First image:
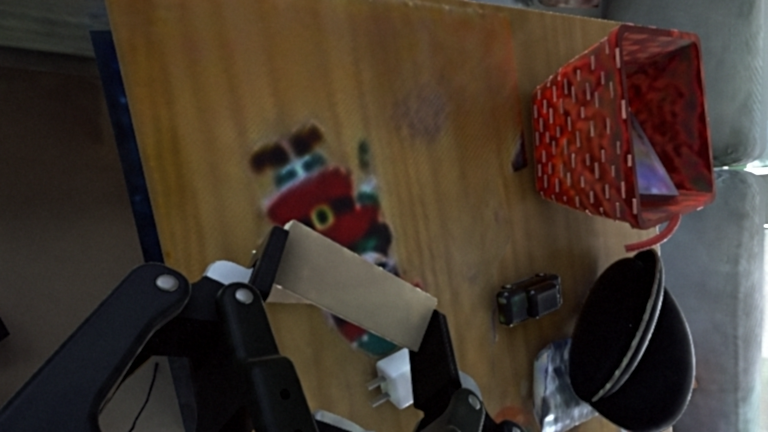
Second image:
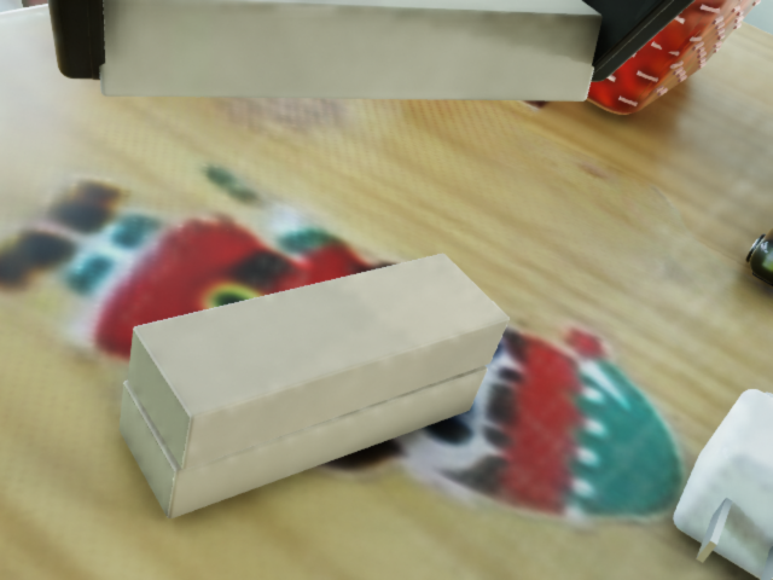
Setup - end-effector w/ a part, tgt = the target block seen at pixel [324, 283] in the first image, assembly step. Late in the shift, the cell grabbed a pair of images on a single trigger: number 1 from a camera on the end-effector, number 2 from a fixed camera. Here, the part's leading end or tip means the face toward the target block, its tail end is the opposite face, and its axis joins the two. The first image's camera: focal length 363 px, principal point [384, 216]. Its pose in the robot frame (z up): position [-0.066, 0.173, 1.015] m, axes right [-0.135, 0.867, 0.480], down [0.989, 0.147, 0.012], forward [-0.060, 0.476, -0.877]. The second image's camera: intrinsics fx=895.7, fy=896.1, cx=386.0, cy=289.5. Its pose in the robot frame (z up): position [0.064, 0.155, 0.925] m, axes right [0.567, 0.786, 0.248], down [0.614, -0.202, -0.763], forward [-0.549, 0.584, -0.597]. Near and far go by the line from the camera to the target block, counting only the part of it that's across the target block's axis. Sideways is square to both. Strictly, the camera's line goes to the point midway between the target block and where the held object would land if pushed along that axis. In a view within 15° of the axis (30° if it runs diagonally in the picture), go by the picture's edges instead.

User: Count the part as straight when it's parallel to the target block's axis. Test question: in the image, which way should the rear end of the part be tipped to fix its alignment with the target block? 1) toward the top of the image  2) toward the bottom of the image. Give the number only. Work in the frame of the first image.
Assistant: 2
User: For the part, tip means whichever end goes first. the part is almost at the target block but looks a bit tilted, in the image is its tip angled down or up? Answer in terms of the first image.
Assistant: its tip is angled down.
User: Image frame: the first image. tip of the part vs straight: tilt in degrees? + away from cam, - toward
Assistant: +6°
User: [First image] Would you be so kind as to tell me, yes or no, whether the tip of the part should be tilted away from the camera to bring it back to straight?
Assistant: No
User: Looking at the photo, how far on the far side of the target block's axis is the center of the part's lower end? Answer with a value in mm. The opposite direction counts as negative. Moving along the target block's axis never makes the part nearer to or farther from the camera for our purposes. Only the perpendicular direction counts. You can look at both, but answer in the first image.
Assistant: -9.9
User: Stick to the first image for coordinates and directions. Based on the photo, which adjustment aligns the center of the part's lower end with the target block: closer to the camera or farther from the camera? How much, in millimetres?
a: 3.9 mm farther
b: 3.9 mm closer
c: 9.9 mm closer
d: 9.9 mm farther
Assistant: d
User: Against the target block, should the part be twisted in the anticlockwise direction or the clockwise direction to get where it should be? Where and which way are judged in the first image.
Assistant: anticlockwise
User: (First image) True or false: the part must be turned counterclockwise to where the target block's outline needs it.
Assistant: True
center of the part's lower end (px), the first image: [347, 288]
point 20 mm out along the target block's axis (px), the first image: [336, 289]
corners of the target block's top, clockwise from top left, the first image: [260, 256], [383, 267], [378, 306], [253, 302]
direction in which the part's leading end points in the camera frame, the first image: [-0.44, 0.14, 0.89]
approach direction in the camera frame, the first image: [-0.48, -0.01, 0.88]
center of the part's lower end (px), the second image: [344, 70]
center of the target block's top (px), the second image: [338, 321]
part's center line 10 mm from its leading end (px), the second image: [350, 8]
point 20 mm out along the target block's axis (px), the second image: [361, 240]
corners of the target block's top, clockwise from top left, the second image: [129, 324], [444, 250], [513, 318], [190, 420]
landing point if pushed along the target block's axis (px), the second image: [286, 310]
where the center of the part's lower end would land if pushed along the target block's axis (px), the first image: [312, 271]
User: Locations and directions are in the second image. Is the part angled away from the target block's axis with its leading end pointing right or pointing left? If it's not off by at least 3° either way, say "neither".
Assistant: right
